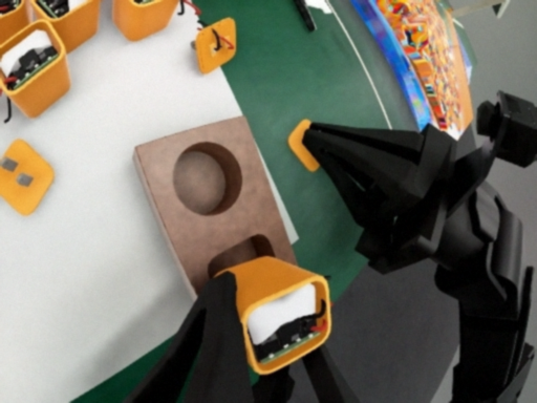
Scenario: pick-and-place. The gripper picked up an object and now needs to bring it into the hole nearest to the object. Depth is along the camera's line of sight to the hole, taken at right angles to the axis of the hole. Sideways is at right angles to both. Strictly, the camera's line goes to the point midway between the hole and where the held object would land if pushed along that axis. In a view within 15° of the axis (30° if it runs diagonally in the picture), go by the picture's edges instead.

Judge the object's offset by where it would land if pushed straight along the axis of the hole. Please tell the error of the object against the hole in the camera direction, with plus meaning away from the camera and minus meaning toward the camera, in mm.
-6.5 mm
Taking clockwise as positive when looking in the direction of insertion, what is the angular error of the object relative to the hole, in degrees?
9°
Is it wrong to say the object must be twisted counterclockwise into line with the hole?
No
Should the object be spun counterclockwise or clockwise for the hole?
Counterclockwise
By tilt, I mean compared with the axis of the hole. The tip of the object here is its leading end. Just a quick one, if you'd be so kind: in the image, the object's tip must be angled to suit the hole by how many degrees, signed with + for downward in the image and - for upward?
+7°
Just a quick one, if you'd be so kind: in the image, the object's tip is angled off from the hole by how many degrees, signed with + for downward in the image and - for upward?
-7°
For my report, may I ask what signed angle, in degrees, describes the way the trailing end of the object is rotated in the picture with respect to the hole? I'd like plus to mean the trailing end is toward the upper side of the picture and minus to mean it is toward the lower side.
-7°
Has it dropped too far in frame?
Yes
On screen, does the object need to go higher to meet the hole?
Yes
